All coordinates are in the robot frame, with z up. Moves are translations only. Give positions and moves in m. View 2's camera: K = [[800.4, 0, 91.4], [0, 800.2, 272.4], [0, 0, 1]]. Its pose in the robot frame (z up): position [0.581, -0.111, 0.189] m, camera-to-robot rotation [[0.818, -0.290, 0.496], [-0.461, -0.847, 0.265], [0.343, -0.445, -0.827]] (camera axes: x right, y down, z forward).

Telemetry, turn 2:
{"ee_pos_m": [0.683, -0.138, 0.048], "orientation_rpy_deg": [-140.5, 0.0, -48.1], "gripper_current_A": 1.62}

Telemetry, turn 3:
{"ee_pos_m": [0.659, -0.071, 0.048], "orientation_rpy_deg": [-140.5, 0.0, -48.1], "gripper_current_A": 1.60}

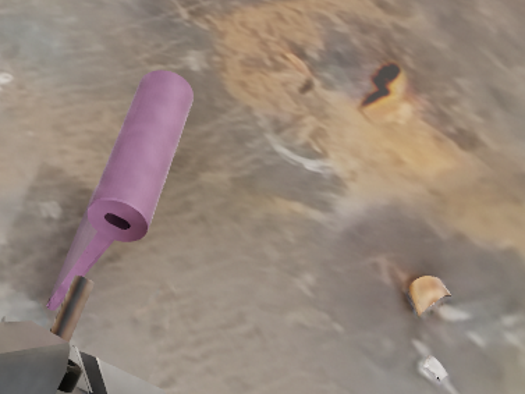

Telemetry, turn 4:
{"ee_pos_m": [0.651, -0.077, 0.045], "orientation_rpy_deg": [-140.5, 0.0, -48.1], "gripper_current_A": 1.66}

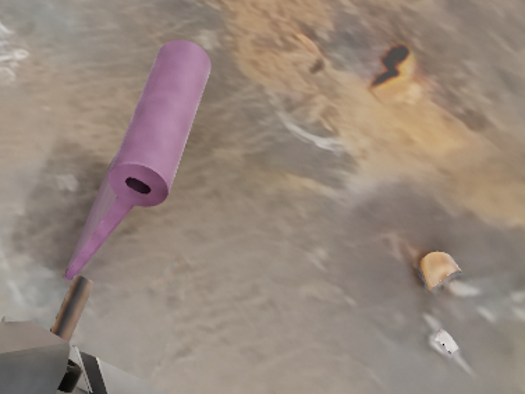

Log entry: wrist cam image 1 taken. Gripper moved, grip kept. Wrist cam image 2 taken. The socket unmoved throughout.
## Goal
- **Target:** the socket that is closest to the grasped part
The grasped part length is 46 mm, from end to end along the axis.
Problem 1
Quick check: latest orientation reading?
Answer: [-140.5, 0.0, -48.1]
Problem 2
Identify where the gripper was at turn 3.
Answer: [0.659, -0.071, 0.048]
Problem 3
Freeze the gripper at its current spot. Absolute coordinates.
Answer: [0.651, -0.077, 0.045]
